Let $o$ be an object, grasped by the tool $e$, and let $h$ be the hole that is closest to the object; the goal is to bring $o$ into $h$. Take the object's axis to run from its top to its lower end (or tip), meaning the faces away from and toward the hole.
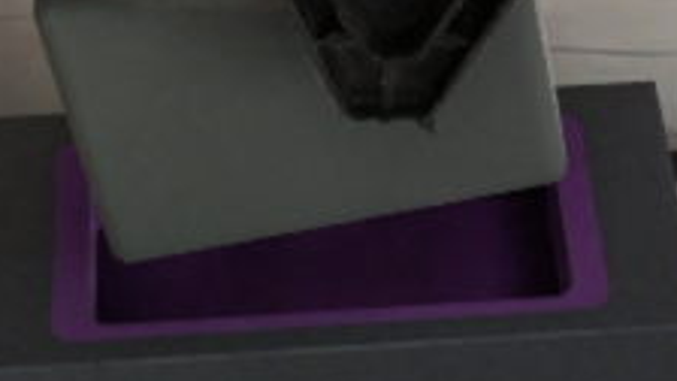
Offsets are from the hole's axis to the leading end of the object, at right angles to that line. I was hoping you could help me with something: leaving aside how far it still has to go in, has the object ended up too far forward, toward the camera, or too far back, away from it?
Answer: back
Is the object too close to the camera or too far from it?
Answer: Too far
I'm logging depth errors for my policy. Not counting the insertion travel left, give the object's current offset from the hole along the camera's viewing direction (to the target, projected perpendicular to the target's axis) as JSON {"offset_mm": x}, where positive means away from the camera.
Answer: {"offset_mm": 3.4}
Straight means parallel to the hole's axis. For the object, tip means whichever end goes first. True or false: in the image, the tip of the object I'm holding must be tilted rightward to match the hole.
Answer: False
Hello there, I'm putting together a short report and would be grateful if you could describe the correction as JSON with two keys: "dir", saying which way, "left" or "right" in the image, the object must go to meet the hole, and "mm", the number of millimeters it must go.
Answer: {"dir": "left", "mm": 1.8}
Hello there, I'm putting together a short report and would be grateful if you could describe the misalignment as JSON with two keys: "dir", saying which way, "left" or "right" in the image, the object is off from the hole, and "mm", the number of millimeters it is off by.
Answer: {"dir": "right", "mm": 1.8}
